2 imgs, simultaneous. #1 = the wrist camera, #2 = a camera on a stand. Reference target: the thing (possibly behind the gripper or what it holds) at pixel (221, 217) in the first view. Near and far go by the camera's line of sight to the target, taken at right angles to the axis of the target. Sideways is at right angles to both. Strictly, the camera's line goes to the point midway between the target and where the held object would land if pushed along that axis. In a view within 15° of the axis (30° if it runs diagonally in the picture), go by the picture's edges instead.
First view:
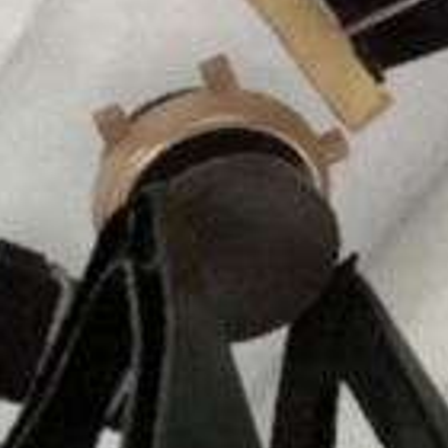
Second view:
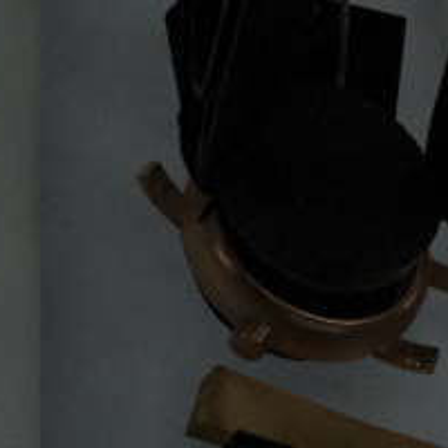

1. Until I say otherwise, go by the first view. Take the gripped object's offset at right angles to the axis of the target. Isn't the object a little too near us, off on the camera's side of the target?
No

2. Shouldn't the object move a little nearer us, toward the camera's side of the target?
Yes

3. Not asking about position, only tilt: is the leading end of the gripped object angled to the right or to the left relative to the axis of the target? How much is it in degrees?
0°

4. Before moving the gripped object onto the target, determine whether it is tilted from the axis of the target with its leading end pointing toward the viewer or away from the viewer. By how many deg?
toward, 1°
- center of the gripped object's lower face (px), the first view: (230, 240)
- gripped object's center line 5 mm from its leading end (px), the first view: (239, 258)
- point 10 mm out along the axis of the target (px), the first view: (237, 251)
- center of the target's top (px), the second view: (321, 222)
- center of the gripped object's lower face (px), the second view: (321, 198)
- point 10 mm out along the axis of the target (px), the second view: (350, 184)
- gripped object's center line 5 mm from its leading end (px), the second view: (334, 178)
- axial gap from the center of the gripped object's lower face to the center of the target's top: 4.0 mm
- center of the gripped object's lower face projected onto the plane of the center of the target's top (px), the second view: (310, 212)
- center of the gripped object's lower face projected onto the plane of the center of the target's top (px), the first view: (224, 227)
